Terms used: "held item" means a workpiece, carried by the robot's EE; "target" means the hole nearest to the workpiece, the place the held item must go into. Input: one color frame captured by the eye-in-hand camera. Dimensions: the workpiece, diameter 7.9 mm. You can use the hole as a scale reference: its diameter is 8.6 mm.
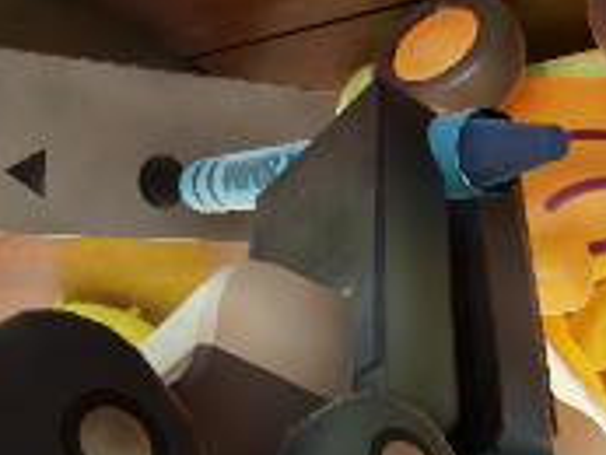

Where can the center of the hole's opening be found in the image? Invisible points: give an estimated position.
[162, 181]
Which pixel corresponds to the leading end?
[200, 186]
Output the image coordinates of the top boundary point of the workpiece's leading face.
[198, 161]
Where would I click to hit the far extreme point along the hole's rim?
[186, 180]
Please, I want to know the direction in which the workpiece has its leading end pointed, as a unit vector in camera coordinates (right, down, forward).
[-0.50, 0.17, 0.85]
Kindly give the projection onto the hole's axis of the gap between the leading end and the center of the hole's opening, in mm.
4 mm
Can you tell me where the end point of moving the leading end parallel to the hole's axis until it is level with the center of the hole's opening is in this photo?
[188, 186]
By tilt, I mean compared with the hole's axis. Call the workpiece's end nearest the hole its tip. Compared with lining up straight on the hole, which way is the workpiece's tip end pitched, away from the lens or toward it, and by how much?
Away from the lens, 11°
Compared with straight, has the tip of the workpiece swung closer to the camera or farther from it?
farther
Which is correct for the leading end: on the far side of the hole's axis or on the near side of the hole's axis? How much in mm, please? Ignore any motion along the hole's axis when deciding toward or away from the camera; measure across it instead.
Far side, 5 mm
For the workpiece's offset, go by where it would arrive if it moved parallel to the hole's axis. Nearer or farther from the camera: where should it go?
nearer
